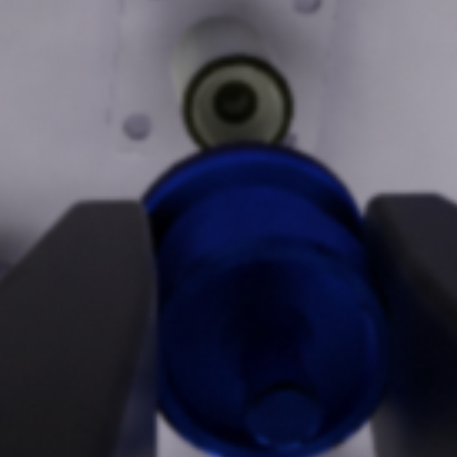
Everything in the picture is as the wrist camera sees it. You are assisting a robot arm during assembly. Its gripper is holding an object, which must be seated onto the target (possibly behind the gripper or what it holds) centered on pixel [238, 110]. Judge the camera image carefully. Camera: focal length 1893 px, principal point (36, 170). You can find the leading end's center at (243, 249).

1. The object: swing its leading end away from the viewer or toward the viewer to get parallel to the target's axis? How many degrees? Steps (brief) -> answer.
If it were straight, the object would be seen about 20° from end-on
It's seen about 23° from end-on
Its tail end leans 23 - 20 = 3° away from the viewer, so its leading end points toward the viewer
=> 3° away

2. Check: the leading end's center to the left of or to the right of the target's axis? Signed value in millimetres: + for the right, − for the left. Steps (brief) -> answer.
Leading end at (243, 249), target at (238, 110)
Gap along the axis ≈ 30.4 mm
Pushed straight on, it lands at (207, 118)
Its miss has a component of 31.2 px to the left
Scale that way ≈ 13.25 px/mm
Offset = 31.2 / 13.25 = 2.4 mm
=> -2.4

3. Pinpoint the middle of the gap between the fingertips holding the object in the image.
(226, 284)

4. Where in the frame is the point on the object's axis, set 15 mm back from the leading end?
(270, 355)

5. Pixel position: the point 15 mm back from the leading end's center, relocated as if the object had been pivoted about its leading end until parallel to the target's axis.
(269, 342)
